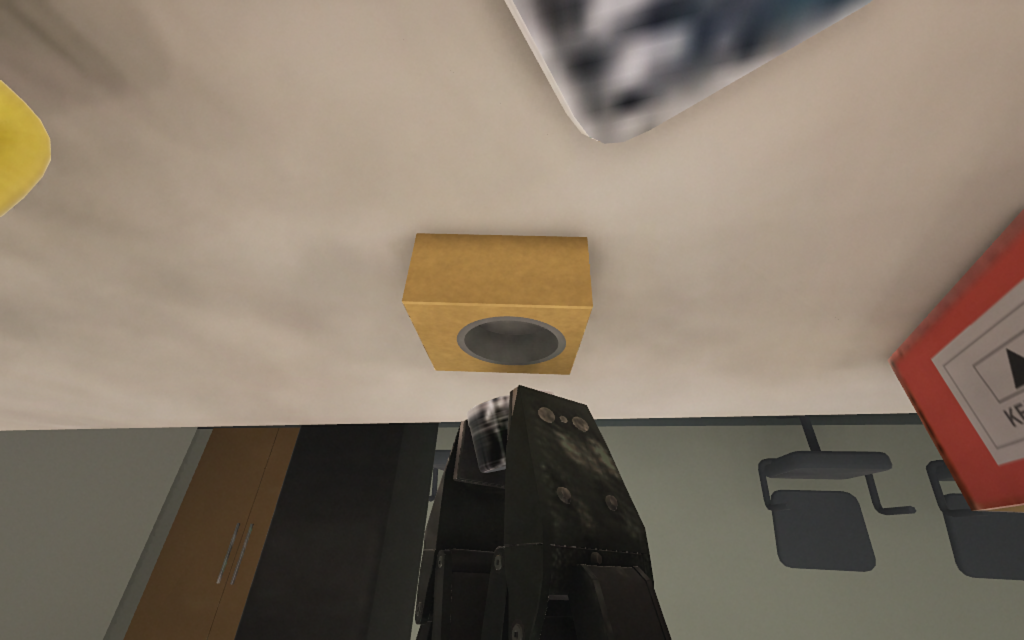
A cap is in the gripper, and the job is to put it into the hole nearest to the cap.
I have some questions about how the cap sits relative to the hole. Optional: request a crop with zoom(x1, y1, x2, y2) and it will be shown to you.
zoom(420, 310, 600, 490)
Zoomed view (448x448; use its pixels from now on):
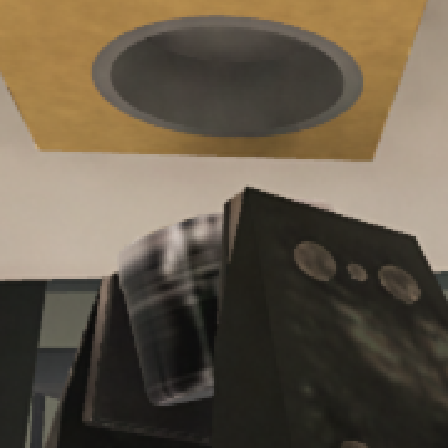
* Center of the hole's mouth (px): (227, 84)
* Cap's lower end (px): (226, 233)
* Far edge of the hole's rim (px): (225, 131)
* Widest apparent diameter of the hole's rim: 234 px
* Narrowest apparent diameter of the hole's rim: 104 px
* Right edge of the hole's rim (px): (344, 89)
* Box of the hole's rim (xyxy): [110, 26, 344, 131]
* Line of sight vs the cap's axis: 79°
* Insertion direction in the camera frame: [0.04, -0.87, 0.50]
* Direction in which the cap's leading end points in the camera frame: [-0.23, -0.89, 0.40]

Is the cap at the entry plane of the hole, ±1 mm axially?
No
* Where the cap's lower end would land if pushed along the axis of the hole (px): (230, 118)
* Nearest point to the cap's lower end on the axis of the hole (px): (222, 205)

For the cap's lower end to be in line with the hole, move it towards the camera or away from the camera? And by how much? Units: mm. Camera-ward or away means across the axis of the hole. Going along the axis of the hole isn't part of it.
11.7 mm towards

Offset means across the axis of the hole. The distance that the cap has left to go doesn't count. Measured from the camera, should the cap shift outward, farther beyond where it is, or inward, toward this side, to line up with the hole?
Inward

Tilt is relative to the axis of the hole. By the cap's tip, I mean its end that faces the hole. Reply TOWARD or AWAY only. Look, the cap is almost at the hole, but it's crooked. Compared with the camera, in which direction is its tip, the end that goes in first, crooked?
TOWARD

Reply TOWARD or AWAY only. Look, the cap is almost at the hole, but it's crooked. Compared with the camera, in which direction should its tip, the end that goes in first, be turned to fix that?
AWAY

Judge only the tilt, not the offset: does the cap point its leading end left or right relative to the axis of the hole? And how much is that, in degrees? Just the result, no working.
15° left
